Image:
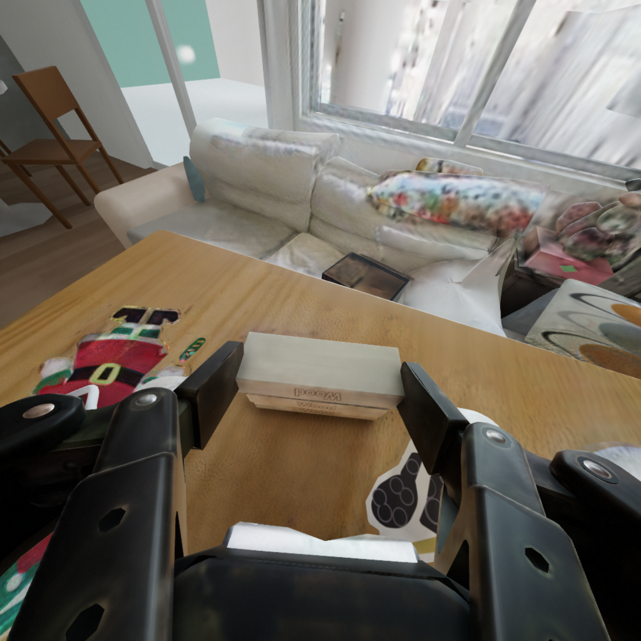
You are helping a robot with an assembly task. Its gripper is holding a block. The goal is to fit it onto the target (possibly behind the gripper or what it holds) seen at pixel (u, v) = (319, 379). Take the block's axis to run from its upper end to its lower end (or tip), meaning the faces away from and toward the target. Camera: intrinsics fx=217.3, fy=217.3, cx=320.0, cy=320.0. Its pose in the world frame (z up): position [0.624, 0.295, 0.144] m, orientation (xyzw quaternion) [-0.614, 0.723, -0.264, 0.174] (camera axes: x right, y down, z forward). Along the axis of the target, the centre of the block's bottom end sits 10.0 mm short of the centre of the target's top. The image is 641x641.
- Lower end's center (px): x=319, y=376
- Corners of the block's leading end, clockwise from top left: x=253, y=347, x=389, y=362, x=396, y=409, x=237, y=392
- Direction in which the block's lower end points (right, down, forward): [-0.08, 0.66, 0.75]
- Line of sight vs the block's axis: 27 degrees
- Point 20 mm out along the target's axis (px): x=322, y=363
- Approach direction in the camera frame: [-0.07, 0.60, 0.80]
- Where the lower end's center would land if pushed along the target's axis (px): x=318, y=383

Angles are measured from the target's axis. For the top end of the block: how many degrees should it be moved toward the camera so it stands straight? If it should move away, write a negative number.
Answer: +5°

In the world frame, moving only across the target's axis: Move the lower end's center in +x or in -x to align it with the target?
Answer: +x

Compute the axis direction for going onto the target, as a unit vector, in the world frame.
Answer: [0.00, 0.00, -1.00]

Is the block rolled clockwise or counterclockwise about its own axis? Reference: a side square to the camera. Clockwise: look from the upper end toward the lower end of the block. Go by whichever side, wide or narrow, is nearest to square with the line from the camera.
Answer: Counterclockwise

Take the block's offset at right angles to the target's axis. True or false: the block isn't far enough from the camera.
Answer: True

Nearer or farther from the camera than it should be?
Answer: nearer

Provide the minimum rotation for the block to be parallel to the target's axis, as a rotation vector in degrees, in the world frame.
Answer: [-1, -5, 0]

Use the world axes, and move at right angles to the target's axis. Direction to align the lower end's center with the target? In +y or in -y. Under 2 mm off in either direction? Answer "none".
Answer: none
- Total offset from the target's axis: 2 mm
